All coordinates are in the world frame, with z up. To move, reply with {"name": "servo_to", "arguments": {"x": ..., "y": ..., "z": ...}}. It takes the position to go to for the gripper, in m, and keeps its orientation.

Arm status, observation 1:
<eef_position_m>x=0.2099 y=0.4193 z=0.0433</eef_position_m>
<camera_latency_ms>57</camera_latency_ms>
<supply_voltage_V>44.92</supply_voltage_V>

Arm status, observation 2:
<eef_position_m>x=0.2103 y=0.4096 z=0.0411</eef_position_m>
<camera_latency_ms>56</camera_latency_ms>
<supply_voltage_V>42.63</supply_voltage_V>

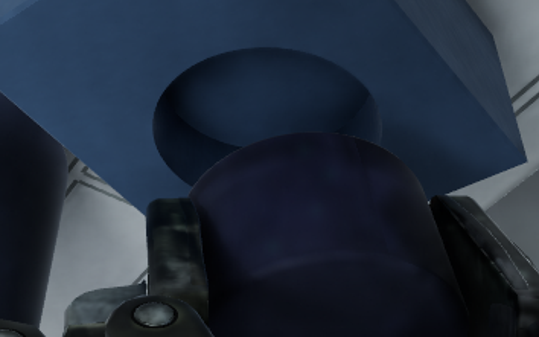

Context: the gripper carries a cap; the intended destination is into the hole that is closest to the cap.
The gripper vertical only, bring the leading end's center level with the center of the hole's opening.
{"name": "servo_to", "arguments": {"x": 0.2103, "y": 0.4096, "z": 0.0186}}

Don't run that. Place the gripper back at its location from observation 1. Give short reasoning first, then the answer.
Now at x=0.2103 y=0.4096 z=0.0411
Move by x=-0.0004 y=0.0097 z=0.0022
x: 0.2103 - 0.0004 = 0.2099
y: 0.4096 + 0.0097 = 0.4193
z: 0.0411 + 0.0022 = 0.0433
=> {"name": "servo_to", "arguments": {"x": 0.2099, "y": 0.4193, "z": 0.0433}}
